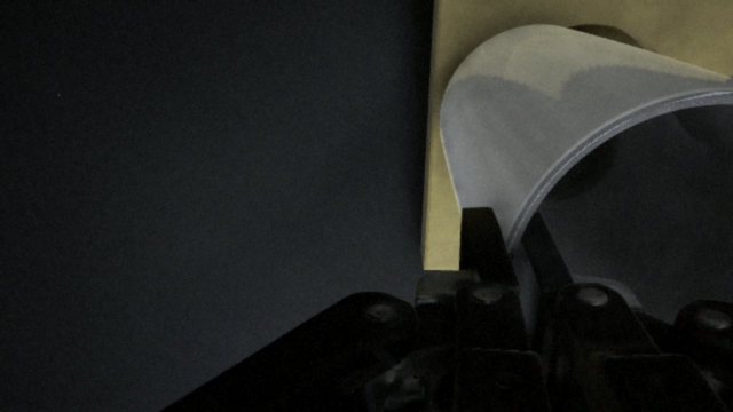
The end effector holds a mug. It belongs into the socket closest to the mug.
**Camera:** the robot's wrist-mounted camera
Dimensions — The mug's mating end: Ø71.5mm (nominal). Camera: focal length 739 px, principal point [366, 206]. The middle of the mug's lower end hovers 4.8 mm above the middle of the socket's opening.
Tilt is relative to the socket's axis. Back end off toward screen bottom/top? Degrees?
Toward screen bottom, 3°

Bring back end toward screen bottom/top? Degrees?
Toward screen top, 3°

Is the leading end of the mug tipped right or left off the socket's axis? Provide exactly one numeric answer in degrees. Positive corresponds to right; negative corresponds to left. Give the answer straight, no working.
-4

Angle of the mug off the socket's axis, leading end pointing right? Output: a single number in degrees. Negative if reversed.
-4

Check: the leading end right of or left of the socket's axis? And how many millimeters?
left, 20.9 mm

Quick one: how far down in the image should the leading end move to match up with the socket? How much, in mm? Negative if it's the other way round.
3.3
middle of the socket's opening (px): [581, 122]
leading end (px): [529, 116]
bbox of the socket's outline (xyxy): [485, 24, 678, 210]
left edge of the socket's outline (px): [485, 122]
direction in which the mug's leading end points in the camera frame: [-0.06, -0.39, 0.92]
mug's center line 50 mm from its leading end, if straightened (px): [562, 153]
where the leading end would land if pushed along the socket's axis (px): [527, 113]
